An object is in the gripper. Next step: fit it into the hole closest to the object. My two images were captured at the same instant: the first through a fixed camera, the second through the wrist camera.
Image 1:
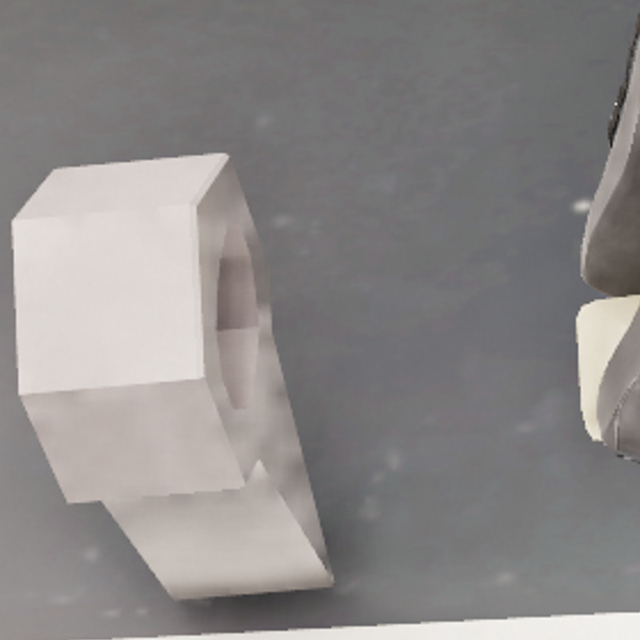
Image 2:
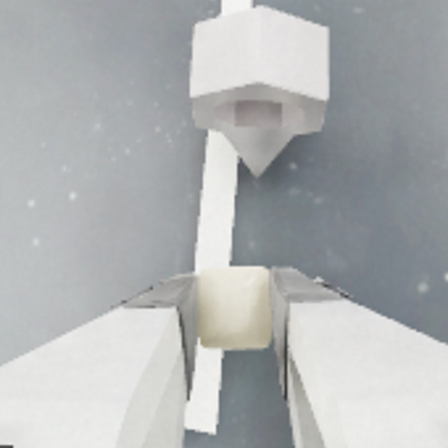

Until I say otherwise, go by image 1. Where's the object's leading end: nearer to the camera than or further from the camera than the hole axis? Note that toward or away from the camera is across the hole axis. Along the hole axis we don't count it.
Further
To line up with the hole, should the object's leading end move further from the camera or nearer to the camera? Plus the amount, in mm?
3.1 mm nearer
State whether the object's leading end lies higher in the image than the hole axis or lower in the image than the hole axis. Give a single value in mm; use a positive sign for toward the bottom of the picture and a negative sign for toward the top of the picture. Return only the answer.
8.3
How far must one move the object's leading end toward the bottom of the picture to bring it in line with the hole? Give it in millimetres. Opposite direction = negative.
-8.3
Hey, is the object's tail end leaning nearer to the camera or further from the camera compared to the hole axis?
Further
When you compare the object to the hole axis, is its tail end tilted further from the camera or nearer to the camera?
Further
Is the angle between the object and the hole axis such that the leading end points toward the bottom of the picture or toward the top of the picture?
Down
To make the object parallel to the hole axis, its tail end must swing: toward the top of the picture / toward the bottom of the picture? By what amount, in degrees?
3° down
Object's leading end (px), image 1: [581, 374]
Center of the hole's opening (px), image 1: [237, 319]
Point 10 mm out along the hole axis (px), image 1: [339, 309]
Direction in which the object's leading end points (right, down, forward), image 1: [-0.99, 0.13, 0.03]
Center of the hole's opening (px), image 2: [258, 114]
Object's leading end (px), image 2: [233, 268]
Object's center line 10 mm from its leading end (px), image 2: [234, 314]
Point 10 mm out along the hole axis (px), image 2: [257, 157]
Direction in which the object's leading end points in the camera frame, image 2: [-0.03, -0.97, 0.25]
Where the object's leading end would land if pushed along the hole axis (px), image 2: [239, 127]
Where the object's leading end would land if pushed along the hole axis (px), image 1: [253, 403]
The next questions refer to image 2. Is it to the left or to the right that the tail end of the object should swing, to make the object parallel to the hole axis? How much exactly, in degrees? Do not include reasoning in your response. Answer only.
4° left
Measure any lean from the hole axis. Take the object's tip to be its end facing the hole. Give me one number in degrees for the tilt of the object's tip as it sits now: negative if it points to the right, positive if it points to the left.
+4°
